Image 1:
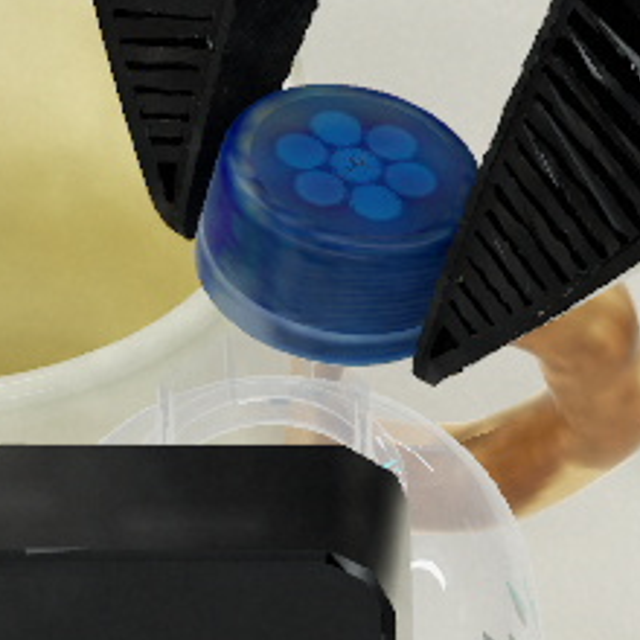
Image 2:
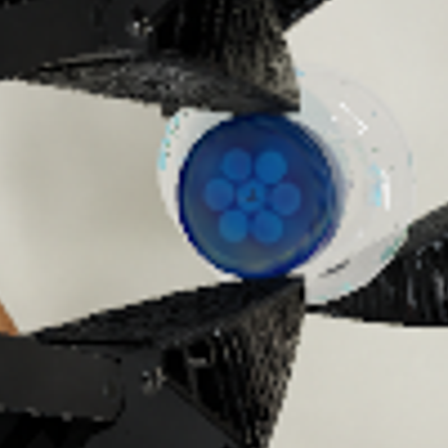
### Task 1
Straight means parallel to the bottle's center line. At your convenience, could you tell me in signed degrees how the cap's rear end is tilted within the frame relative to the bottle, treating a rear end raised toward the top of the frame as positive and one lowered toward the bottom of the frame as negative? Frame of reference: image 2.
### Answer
+3°

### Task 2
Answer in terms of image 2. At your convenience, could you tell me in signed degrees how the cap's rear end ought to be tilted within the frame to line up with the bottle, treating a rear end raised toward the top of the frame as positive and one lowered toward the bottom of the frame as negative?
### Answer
-3°

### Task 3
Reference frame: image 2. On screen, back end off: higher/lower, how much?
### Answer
Higher, 3°

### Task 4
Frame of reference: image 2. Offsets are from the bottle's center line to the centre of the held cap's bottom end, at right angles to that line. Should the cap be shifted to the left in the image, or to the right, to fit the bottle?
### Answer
It should be shifted to the right.

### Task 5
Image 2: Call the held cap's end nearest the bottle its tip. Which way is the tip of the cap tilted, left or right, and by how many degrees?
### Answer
Right, 18 degrees

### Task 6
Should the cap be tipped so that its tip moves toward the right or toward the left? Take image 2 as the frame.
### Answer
Its tip should move toward the left.
